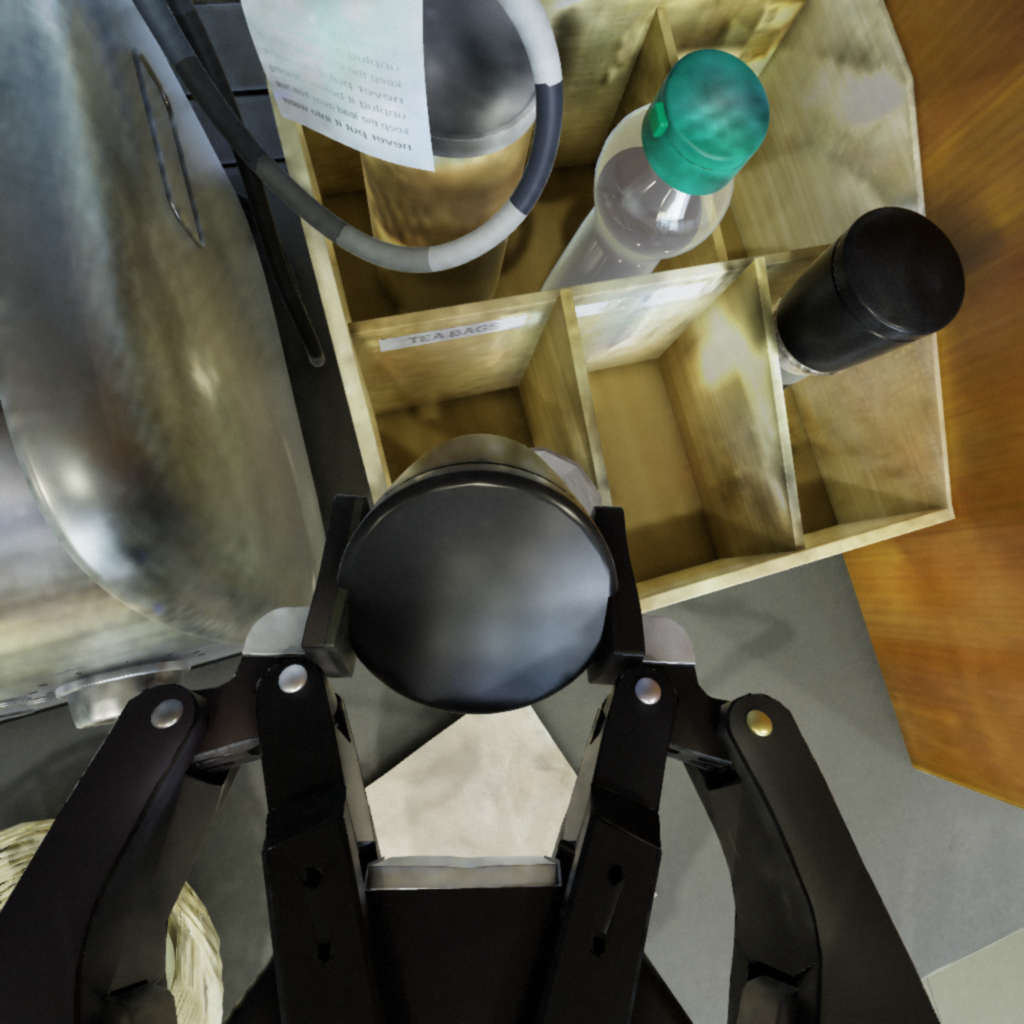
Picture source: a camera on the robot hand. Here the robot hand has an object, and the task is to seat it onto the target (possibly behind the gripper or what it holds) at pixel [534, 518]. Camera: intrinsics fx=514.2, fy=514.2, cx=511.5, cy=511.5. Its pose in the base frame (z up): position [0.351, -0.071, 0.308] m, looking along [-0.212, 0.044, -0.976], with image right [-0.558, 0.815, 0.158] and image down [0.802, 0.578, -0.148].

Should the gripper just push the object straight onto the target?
No. Swing the object's tail end 5° to the right and 30° toward the top of the picture, pivoting on its leading end. Shift the object 18.9 mm to the right and 1.1 mm toward the top of the picture. Then push it straight on.
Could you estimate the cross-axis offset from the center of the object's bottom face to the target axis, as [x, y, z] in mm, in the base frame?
[-11.6, 14.9, 0.0]
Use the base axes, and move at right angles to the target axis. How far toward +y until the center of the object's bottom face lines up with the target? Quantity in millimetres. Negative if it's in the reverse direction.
14.9
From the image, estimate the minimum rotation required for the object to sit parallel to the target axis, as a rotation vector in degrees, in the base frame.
[13, -28, 0]
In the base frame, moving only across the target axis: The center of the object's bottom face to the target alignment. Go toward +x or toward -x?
-x
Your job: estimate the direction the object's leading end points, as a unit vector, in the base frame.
[-0.46, -0.22, -0.86]
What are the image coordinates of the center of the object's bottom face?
x=481, y=514
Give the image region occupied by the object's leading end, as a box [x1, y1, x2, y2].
[396, 433, 563, 587]
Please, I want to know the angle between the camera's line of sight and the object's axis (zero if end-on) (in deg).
22°
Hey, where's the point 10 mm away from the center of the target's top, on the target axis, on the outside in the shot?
x=540, y=513
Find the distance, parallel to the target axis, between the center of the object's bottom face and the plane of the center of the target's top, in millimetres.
Can't tell exactly from nearly end-on: roughly 4 to 22 mm. A look from the side would settle it.
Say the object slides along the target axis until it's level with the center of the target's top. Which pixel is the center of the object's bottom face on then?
x=477, y=520
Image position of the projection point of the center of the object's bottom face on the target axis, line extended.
x=542, y=512
